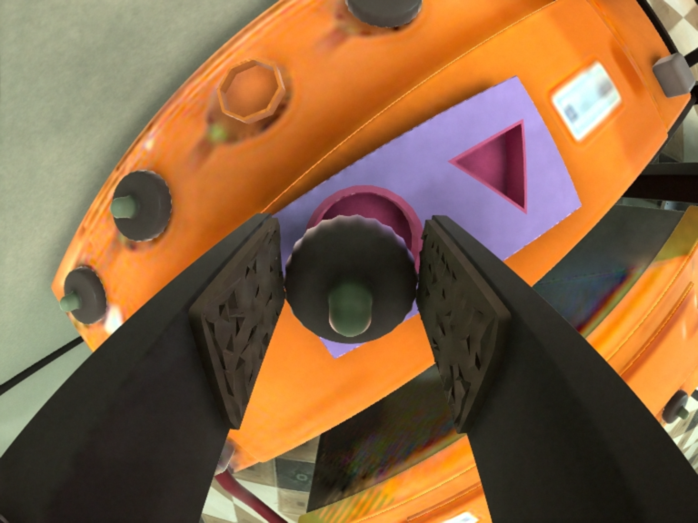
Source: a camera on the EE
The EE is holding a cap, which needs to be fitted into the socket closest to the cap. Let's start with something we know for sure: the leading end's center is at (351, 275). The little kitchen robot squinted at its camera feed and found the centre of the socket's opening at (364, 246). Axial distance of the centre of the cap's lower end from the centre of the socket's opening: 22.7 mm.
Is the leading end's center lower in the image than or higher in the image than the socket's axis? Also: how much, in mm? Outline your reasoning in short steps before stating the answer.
Leading end at (351, 275), socket at (364, 246)
Gap along the axis ≈ 22.7 mm
Pushed straight in, it lands at (353, 259)
Its miss has a component of 13.0 px toward the bottom of the picture
Scale that way ≈ 2.81 px/mm
Offset = 13.0 / 2.81 = 4.6 mm
Final answer: lower, 4.6 mm
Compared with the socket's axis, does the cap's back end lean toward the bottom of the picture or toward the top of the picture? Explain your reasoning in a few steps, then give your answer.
Leading end at (351, 275)
20 mm back along its center line: (350, 314)
If it were straight, that would be at (347, 298)
The difference has a component of 16.7 px toward the bottom of the picture
At about 4.25 px/mm, that's 16.7 / 4.25 = 3.9 mm
Its back end leans asin(3.9 / 20) = 11° that way, so its leading end points toward the top of the picture
Final answer: down
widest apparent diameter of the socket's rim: 109 px
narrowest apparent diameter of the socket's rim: 107 px
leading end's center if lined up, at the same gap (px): (365, 259)
